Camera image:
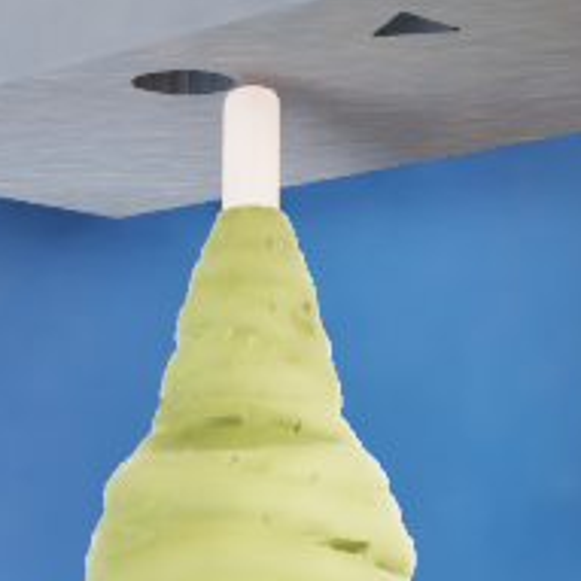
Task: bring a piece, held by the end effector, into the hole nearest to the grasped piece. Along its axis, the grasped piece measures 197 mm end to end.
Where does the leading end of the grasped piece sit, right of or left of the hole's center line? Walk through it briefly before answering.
Leading end at (251, 94), hole at (184, 82)
Gap along the axis ≈ 1.3 mm
Pushed straight in, it lands at (252, 77)
Its miss has a component of 68.1 px right
Scale that way ≈ 12.61 px/mm
Offset = 68.1 / 12.61 = 5.4 mm
Answer: Right

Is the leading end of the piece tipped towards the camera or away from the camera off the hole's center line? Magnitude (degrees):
Away, 10°

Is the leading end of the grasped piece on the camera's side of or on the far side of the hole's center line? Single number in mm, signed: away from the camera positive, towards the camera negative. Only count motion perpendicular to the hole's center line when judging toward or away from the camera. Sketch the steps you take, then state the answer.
Leading end at (251, 94), hole at (184, 82)
Gap along the axis ≈ 1.3 mm
Pushed straight in, it lands at (252, 77)
Its miss has a component of 6.0 px towards the camera
Scale that way ≈ 3.09 px/mm
Offset = 6.0 / 3.09 = 1.9 mm
Answer: -1.9

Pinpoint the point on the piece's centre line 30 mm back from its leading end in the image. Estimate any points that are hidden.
(247, 468)

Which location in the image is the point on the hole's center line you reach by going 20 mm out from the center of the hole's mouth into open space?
(178, 337)

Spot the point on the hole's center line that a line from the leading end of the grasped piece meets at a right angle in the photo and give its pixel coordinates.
(183, 100)

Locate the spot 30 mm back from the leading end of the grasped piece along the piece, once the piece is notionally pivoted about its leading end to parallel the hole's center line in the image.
(242, 479)

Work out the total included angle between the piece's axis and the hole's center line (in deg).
10°
